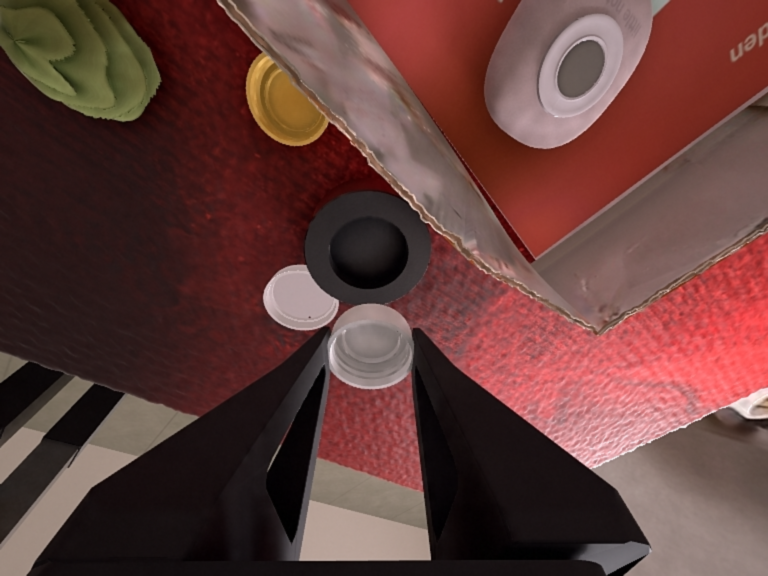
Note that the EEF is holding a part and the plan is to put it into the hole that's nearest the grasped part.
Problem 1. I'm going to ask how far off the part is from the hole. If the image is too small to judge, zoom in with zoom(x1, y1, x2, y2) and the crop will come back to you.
zoom(220, 130, 490, 400)
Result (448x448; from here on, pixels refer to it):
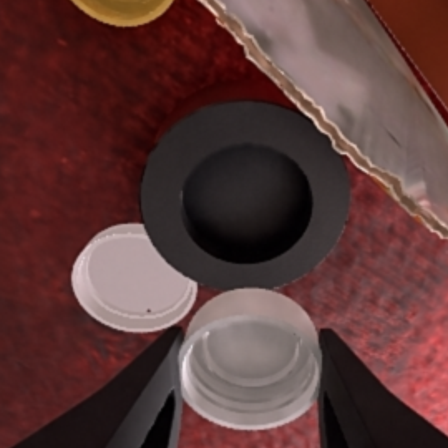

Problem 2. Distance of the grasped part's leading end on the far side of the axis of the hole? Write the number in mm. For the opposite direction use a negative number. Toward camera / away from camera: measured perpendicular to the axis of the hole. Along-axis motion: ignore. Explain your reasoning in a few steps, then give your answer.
Leading end at x=252, y=340, hole at x=247, y=208
Gap along the axis ≈ 31.7 mm
Pushed straight in, it lands at x=246, y=272
Its miss has a component of 63.8 px further from the camera
Scale that way ≈ 2.86 px/mm
Offset = 63.8 / 2.86 = 22.3 mm
Final answer: 22.3

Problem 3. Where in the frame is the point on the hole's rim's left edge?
x=180, y=213

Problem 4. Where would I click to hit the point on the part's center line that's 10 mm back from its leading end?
x=250, y=366

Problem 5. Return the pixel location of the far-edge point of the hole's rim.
x=251, y=264

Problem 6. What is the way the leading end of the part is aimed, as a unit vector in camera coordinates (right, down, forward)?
[-0.01, -0.46, 0.89]

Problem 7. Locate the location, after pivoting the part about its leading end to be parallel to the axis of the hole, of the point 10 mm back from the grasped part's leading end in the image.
x=254, y=368

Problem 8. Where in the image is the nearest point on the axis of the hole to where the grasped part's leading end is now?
x=253, y=268

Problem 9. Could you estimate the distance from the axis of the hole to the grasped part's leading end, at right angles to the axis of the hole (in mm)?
22.4
